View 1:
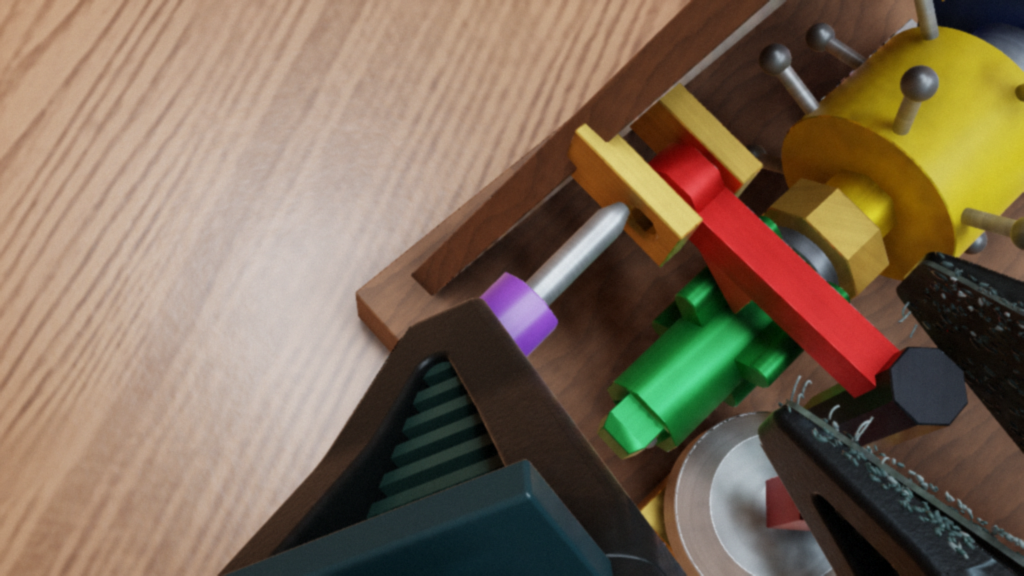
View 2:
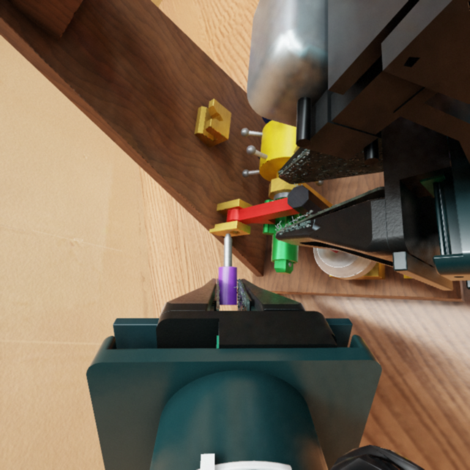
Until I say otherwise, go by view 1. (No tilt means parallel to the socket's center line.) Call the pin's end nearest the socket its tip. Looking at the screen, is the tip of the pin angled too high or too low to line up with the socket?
Too high
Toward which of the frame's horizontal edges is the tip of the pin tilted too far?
Toward the top edge
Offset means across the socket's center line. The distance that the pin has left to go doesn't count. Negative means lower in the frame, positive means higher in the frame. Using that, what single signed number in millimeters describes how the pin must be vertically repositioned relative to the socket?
-4.4 mm
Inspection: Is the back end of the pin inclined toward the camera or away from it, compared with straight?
The back end is inclined 4° away from the camera.
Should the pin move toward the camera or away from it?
away
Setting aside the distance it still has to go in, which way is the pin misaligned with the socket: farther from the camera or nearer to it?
Nearer
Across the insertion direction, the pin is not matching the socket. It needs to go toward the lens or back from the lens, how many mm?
Back from the lens, 2.8 mm.
